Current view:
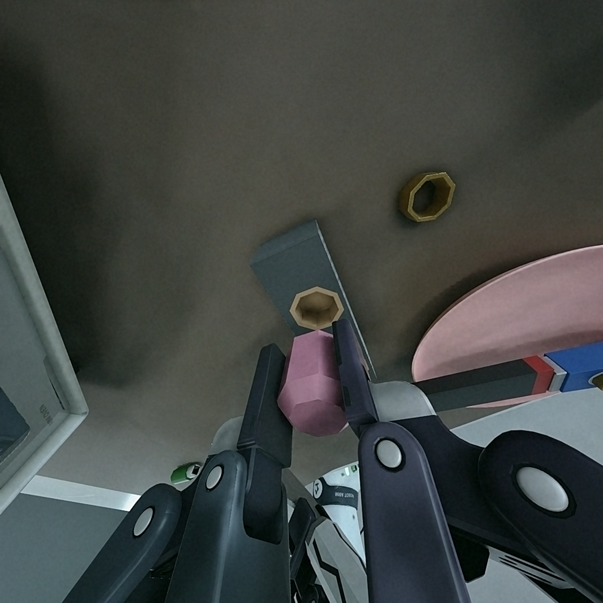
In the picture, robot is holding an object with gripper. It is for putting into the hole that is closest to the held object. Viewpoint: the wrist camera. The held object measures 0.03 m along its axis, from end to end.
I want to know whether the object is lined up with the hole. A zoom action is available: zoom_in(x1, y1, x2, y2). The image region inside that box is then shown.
zoom_in(160, 190, 420, 450)
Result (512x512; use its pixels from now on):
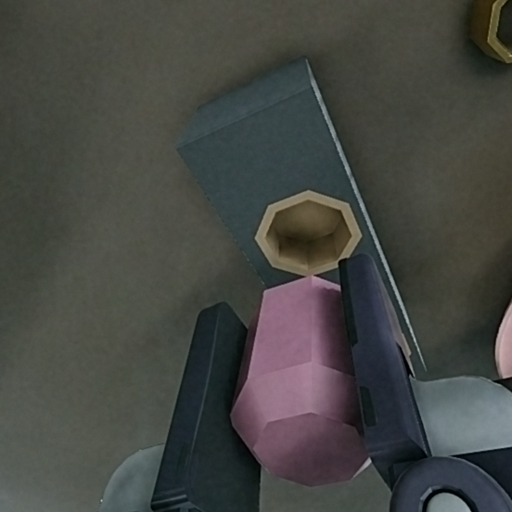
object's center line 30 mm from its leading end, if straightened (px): (321, 466)
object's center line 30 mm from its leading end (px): (310, 452)
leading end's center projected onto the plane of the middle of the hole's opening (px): (303, 213)
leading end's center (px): (311, 328)
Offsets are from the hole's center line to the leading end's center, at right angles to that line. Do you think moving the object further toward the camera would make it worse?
Yes
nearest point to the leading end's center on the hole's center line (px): (318, 355)
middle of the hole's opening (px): (308, 237)
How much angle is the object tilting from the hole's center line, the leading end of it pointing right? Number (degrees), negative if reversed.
3
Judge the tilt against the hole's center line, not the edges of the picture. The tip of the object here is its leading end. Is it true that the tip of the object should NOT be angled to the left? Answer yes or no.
no
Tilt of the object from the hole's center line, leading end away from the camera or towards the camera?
away
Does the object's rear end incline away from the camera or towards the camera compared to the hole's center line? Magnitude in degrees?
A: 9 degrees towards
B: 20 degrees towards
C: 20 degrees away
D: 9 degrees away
A
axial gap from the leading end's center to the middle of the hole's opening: 50 mm
